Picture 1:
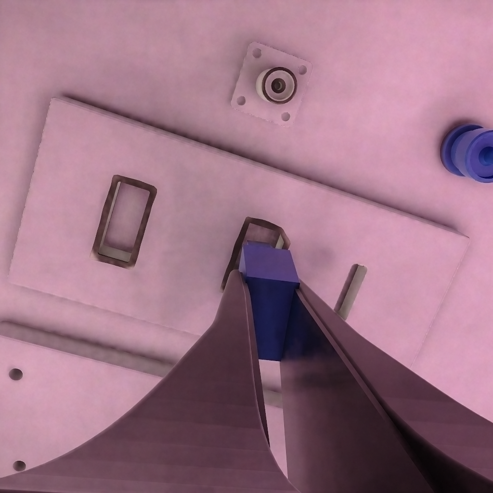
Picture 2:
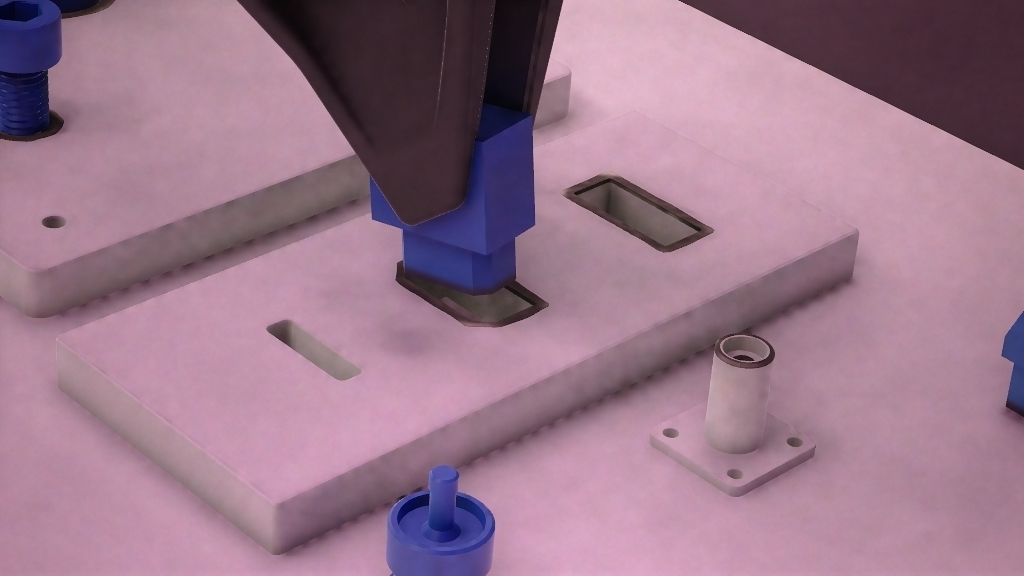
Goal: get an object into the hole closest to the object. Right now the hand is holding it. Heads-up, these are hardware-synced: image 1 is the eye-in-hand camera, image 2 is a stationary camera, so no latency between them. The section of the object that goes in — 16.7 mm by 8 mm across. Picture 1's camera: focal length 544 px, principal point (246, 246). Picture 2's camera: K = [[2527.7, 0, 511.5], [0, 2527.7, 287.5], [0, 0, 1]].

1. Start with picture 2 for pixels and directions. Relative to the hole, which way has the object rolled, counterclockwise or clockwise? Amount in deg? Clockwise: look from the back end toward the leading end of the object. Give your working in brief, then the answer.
Across its leading end, its midline runs from (410, 260) to (500, 289)
Matched to the hole, that would run from (417, 257) to (493, 293)
So it's rolled about 11° counterclockwise
Answer: 11° counterclockwise
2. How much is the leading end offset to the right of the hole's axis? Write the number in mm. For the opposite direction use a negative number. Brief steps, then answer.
Leading end at (455, 274), hole at (465, 287)
Gap along the axis ≈ 1.6 mm
Pushed straight in, it lands at (454, 283)
Its miss has a component of 11.1 px left
Scale that way ≈ 6.78 px/mm
Offset = 11.1 / 6.78 = 1.6 mm
Answer: -1.6
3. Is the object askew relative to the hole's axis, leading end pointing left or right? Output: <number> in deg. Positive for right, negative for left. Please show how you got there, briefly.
Leading end at (455, 274)
10 mm back along its center line: (452, 213)
If it were straight, that would be at (458, 216)
The difference has a component of 6.1 px left
At about 6.88 px/mm, that's 6.1 / 6.88 = 0.9 mm
Its back end leans asin(0.9 / 10) = 5° that way, so its leading end points right
Answer: 5
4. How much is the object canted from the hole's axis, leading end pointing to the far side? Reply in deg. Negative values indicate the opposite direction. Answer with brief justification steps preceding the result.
If it were straight, the object would be seen about 59° from end-on
It's seen about 63° from end-on
Its back end leans 63 - 59 = 4° to the far side, so its leading end points to the near side
Answer: -4
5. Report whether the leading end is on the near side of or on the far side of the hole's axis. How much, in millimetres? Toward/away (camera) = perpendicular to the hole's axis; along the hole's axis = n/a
0.8 mm to the far side
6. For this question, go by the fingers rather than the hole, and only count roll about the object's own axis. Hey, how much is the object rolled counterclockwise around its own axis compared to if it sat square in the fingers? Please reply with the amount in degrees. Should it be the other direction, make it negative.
-1
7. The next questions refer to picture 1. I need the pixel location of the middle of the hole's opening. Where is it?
(256, 261)
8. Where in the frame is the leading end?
(257, 270)
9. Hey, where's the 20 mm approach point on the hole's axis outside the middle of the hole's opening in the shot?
(265, 288)
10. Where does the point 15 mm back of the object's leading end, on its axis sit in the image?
(261, 296)
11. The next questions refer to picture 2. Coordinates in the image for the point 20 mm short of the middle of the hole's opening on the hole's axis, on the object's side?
(473, 169)
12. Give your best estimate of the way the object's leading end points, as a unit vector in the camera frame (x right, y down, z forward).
[0.02, 0.89, 0.46]
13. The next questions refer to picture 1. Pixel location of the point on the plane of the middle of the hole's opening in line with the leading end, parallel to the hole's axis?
(256, 268)
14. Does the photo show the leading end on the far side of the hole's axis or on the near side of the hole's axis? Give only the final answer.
Far side
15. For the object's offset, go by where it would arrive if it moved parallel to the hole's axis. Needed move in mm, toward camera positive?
1.8 mm
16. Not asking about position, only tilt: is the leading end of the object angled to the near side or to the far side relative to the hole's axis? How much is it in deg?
6° to the near side
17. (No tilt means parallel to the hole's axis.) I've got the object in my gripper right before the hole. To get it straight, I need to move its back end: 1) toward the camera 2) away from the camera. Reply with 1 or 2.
1
